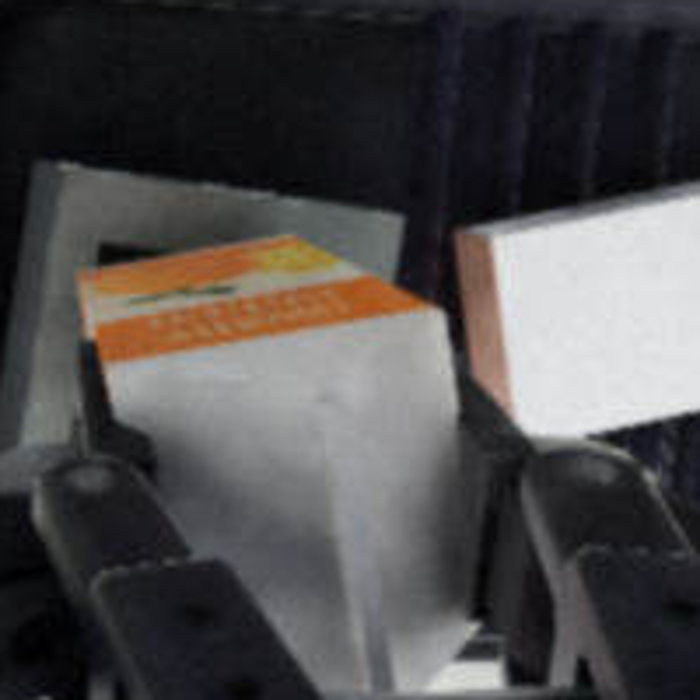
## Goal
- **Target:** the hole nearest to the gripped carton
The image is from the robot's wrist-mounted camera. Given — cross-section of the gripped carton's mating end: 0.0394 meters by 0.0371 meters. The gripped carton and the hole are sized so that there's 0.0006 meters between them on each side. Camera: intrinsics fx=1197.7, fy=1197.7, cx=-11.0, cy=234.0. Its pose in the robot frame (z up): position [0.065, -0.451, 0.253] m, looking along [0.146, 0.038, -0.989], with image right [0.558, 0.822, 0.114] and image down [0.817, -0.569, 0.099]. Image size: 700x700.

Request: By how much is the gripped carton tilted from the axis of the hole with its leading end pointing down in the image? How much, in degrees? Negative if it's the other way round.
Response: 0

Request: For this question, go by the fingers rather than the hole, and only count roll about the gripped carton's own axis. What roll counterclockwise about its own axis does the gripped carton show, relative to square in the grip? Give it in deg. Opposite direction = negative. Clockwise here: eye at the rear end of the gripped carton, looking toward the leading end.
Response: +9

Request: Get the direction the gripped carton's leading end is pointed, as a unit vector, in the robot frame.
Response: [0.07, 0.12, -0.99]

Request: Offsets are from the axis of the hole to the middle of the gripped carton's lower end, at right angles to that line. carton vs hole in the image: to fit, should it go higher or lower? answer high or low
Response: low

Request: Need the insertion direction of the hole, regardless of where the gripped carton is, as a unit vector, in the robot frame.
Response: [0.00, 0.00, -1.00]

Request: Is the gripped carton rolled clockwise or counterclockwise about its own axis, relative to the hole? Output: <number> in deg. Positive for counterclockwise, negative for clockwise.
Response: +19

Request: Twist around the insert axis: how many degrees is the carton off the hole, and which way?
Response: 19°, counterclockwise

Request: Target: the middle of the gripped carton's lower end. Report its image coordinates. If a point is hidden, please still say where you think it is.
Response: (200, 352)

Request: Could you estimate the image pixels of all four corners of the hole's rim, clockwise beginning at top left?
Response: (99, 241), (308, 270), (275, 468), (68, 444)

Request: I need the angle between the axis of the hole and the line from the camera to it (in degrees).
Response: 20

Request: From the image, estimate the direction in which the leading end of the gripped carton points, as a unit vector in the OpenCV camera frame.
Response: [0.03, -0.11, 0.99]

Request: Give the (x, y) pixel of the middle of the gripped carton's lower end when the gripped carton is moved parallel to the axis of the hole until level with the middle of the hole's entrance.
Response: (187, 344)
